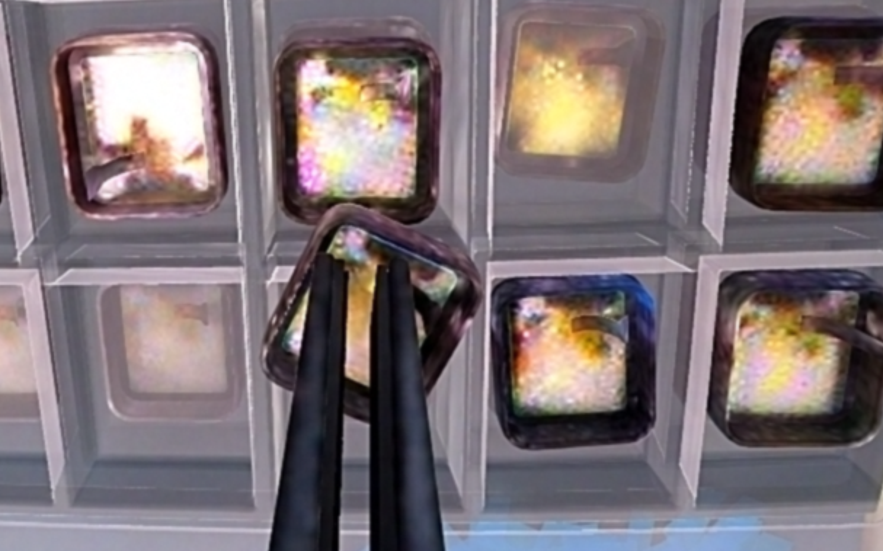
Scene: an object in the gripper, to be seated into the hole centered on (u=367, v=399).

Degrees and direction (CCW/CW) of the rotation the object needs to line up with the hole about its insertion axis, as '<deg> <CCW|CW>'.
26 CCW
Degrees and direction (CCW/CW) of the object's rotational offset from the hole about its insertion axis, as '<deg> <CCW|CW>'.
26 CW
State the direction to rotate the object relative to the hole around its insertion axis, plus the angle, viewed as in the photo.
counterclockwise, 26°
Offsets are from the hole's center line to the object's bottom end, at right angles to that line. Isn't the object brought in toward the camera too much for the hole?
Yes
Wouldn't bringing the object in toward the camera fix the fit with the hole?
No
